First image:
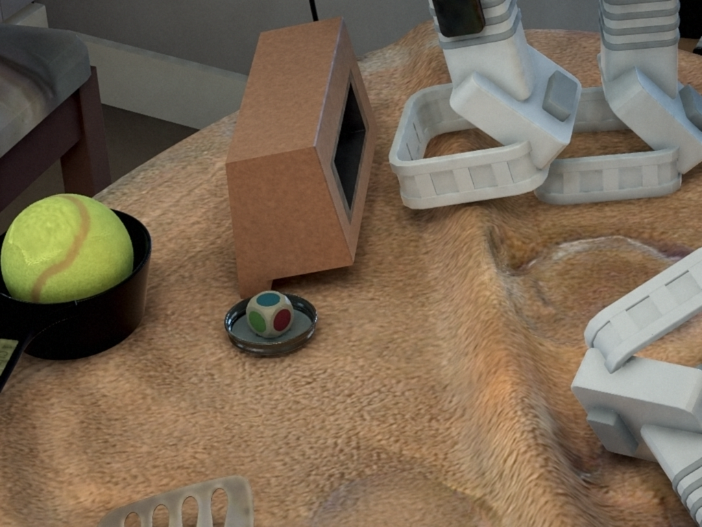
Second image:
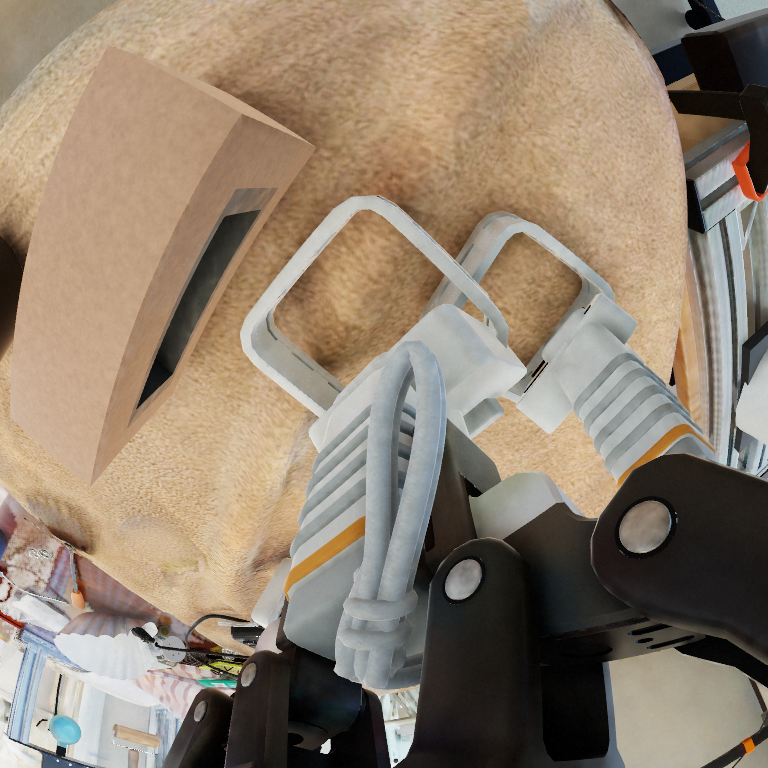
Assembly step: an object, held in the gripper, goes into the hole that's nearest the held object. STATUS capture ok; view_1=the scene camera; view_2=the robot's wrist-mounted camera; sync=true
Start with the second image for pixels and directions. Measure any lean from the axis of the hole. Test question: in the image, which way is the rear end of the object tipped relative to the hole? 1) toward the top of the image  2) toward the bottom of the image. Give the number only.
2
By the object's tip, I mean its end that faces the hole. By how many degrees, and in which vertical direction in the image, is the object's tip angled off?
5° up
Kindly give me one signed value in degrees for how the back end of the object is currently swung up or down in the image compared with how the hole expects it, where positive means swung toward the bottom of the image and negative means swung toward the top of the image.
+5°
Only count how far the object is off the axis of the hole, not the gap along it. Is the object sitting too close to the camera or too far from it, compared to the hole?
Too far
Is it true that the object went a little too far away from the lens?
Yes
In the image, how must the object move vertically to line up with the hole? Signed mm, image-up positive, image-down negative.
-36.5 mm
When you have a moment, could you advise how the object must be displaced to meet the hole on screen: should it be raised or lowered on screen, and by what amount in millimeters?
Lowered, 36.5 mm
